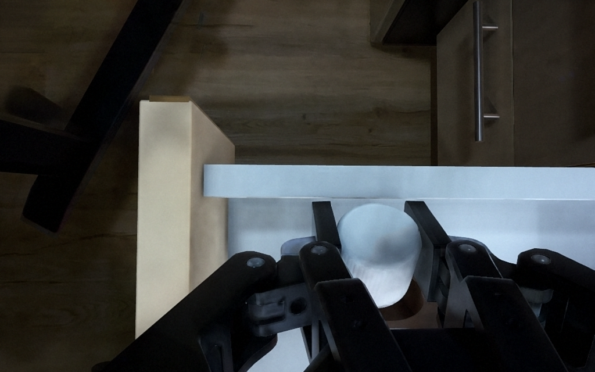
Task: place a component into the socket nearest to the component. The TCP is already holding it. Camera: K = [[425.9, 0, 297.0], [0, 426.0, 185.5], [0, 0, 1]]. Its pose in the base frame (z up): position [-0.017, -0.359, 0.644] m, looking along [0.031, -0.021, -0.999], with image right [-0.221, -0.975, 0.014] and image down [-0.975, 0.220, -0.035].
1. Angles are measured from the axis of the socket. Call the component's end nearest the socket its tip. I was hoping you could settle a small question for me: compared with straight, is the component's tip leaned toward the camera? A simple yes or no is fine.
No
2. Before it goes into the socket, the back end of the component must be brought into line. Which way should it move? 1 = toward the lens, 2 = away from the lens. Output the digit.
2
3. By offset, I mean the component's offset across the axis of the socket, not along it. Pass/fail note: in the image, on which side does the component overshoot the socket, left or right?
Left
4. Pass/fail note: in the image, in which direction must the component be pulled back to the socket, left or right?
Right
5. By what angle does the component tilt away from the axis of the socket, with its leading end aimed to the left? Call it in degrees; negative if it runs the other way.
3.4
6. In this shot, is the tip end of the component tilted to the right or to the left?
It's tilted to the left.
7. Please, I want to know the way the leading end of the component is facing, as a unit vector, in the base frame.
[-0.70, 0.14, -0.70]
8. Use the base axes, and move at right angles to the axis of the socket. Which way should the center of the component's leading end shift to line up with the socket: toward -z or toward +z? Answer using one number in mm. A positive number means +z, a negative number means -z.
0.8
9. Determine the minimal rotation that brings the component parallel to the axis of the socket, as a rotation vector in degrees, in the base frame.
[5, 18, -1]
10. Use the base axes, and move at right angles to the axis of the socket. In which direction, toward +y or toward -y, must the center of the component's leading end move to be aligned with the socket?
-y
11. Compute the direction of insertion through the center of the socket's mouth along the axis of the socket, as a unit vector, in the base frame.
[-0.87, 0.20, -0.44]
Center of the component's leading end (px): (369, 272)
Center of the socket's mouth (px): (382, 291)
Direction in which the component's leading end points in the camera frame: [0.00, 0.73, 0.68]
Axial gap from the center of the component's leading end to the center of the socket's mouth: 8.4 mm
